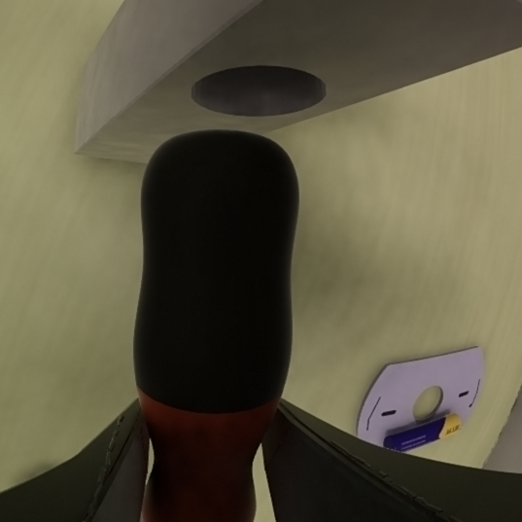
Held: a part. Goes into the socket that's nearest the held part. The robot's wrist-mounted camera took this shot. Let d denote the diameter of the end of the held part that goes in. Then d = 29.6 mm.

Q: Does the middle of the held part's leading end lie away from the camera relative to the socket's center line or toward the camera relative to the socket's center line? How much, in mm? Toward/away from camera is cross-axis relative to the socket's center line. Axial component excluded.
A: toward, 7.6 mm

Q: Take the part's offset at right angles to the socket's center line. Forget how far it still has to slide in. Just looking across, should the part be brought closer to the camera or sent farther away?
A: farther away
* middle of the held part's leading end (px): [221, 136]
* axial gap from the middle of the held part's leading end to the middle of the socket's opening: 11.4 mm
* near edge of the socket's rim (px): [261, 65]
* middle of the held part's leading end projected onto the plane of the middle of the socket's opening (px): [222, 82]
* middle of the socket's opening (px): [258, 95]
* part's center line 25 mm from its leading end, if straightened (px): [218, 267]

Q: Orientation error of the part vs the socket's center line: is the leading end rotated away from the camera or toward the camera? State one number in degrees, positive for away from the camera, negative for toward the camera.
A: -1.3

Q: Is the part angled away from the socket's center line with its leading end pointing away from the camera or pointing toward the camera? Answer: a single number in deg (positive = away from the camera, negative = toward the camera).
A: -1.3
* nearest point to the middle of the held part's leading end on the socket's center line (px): [259, 145]
